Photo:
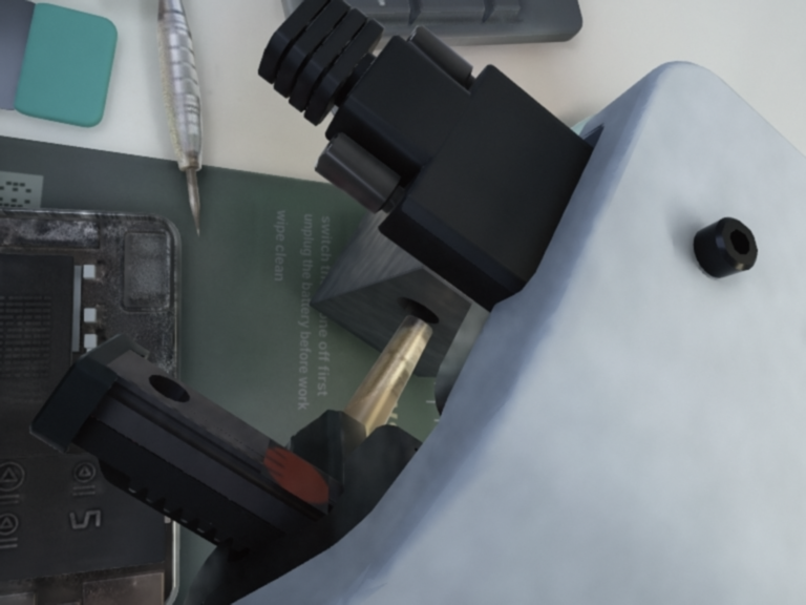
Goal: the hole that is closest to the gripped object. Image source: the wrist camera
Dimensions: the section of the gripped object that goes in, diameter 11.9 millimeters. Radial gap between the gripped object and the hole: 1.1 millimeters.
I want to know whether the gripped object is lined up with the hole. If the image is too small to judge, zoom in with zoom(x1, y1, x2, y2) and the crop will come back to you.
zoom(290, 230, 510, 450)
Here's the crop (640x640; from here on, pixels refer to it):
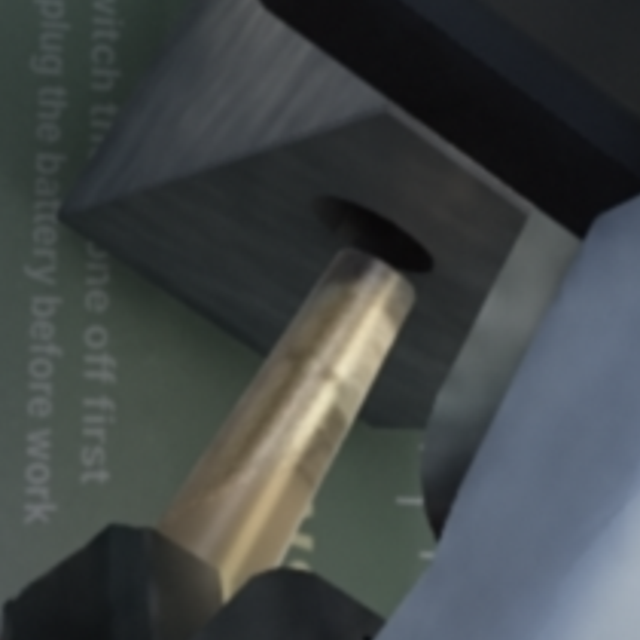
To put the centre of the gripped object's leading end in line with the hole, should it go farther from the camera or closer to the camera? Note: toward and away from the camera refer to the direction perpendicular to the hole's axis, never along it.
closer
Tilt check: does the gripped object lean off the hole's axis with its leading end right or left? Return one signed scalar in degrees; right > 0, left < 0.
1
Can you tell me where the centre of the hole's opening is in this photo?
[371, 234]
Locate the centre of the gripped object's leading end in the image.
[378, 272]
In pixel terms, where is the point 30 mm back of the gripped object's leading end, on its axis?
[226, 531]
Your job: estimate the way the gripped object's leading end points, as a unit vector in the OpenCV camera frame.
[0.49, -0.81, 0.31]
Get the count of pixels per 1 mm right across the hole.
10.0
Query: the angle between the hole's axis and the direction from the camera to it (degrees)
73°
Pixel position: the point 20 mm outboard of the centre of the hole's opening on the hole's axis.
[275, 406]
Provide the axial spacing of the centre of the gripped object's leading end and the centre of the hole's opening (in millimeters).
3 mm
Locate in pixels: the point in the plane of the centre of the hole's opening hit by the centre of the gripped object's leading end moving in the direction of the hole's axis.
[389, 251]
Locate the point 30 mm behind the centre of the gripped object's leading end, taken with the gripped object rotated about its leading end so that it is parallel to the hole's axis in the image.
[231, 535]
